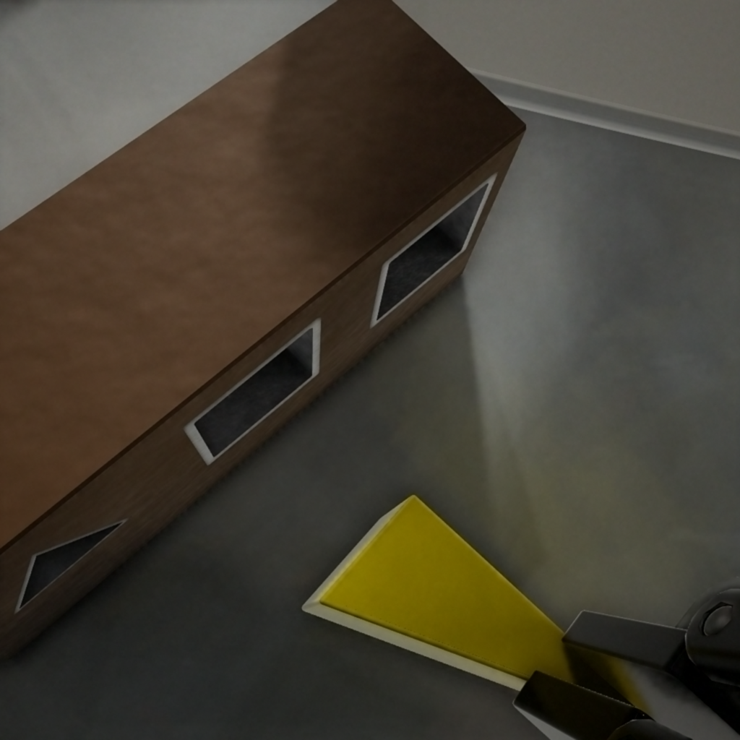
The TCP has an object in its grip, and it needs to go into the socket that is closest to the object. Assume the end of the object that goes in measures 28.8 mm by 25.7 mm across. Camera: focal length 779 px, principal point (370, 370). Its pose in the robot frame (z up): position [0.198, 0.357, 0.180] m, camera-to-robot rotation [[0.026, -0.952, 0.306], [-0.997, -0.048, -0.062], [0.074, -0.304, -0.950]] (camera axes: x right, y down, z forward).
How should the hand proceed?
Swing the object's back end 5 degrees left and 5 degrees towards the camera, pivoting on its leading end. Turn it 6 degrees counterclockwise, as seen from its back end. Move the object 7 mm right and 7 mm towards the camera. Then slide it straight in.
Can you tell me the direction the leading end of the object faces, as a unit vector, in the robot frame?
[0.65, 0.76, 0.07]
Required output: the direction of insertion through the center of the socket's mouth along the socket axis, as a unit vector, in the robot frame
[0.72, 0.70, 0.00]
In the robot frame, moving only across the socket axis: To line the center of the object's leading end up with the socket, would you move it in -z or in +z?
+z
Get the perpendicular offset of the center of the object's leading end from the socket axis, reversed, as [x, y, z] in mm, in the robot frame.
[4.0, -4.1, 7.8]
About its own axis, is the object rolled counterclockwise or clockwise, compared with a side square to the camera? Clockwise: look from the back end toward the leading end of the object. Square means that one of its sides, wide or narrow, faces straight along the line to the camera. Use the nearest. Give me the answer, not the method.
clockwise
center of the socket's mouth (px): (260, 396)
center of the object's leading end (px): (353, 553)
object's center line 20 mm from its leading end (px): (431, 627)
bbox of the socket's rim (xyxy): [193, 325, 312, 458]
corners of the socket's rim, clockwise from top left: (193, 423), (312, 325), (312, 375), (214, 458)
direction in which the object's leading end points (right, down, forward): [-0.73, -0.68, 0.09]
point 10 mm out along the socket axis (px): (294, 435)
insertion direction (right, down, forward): [-0.68, -0.71, 0.18]
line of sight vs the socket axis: 76 degrees
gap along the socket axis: 33 mm
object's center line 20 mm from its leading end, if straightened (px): (426, 635)
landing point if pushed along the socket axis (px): (240, 426)
